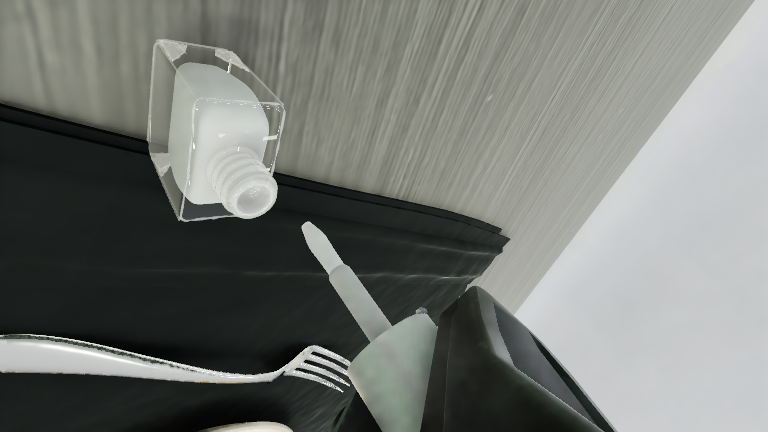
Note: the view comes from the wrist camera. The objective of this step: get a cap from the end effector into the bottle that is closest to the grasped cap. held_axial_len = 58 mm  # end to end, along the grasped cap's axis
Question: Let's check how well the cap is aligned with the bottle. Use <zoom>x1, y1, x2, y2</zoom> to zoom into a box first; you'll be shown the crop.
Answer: <zoom>120, 110, 400, 390</zoom>
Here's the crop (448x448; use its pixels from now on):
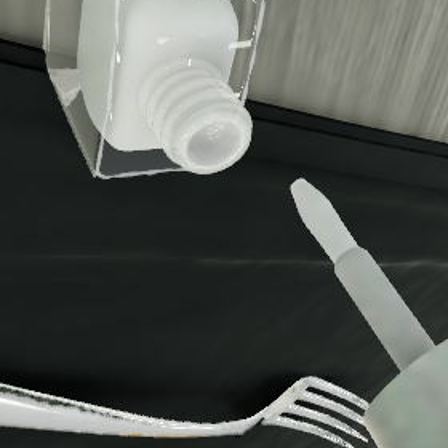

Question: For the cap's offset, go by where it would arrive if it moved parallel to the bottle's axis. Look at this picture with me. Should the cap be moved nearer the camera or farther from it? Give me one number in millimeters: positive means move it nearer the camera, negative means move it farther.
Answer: -1.7 mm

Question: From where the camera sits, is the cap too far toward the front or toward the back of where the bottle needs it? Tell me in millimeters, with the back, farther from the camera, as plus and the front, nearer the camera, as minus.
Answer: -1.7 mm

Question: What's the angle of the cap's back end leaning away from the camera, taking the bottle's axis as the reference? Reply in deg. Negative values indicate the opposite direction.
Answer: 6.5

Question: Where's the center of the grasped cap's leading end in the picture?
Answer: (298, 185)

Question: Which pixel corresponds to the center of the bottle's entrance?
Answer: (215, 145)

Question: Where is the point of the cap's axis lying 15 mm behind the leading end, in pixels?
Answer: (365, 282)

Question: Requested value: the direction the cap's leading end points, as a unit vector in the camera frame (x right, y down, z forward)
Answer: [-0.57, -0.69, 0.44]

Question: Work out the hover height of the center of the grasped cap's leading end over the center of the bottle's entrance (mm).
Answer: 14.5

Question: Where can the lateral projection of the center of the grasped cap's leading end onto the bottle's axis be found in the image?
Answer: (264, 218)

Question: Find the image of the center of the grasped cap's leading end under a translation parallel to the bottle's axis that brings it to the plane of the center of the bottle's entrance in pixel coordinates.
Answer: (246, 114)
